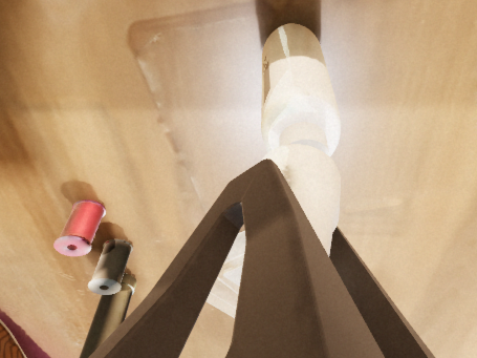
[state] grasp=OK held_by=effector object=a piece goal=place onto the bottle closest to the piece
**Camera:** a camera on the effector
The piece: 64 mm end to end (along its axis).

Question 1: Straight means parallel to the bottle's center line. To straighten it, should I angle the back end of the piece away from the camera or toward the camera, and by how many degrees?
Away from the camera, 4.6 degrees

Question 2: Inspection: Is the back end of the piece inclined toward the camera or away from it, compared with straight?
The back end is inclined 4.6° toward the camera.

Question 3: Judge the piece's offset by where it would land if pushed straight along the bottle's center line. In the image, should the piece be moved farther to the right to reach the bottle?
Yes

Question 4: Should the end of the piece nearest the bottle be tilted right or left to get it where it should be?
left

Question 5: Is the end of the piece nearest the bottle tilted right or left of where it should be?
right

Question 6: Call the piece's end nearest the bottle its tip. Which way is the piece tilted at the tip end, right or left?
Right

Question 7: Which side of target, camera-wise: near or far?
Near.

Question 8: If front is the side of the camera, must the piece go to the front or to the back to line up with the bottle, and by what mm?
To the back, 2.1 mm.

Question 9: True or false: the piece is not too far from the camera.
True
